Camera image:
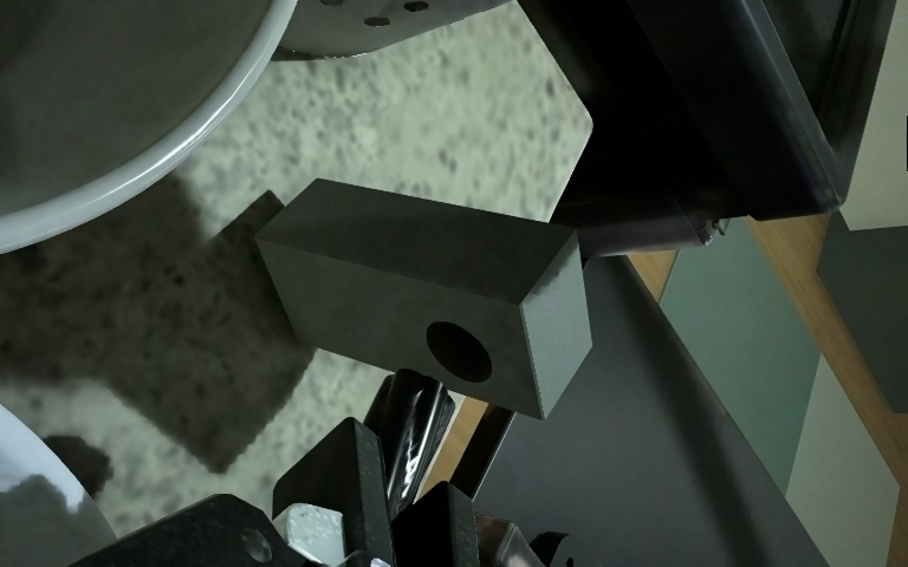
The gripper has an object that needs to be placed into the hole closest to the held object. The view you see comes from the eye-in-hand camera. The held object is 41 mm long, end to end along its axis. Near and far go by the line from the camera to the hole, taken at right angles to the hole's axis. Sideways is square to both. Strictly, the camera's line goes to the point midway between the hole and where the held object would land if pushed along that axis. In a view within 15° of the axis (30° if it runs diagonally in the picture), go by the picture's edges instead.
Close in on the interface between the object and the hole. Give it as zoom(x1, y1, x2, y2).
zoom(250, 210, 560, 520)
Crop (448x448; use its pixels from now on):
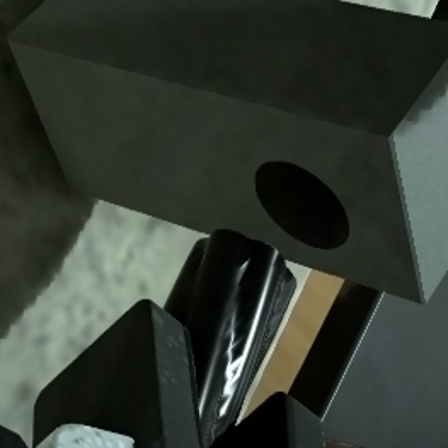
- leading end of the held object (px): (247, 260)
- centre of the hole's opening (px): (301, 206)
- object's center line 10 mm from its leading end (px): (221, 318)
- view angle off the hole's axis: 57.2 degrees
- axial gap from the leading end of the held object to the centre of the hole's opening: 2.1 cm
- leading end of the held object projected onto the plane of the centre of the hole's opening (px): (322, 164)
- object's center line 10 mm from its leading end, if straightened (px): (208, 311)
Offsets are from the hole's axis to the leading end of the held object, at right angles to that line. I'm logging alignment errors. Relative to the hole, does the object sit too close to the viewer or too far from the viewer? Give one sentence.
It sits too close to the viewer.
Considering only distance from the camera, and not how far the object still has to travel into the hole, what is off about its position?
It is too close to the camera
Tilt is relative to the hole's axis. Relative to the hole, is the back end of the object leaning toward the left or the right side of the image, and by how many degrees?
Toward the right side, 11.2 degrees
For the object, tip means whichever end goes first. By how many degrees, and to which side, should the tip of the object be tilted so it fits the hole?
11.2° to the right
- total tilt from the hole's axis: 11.3 degrees
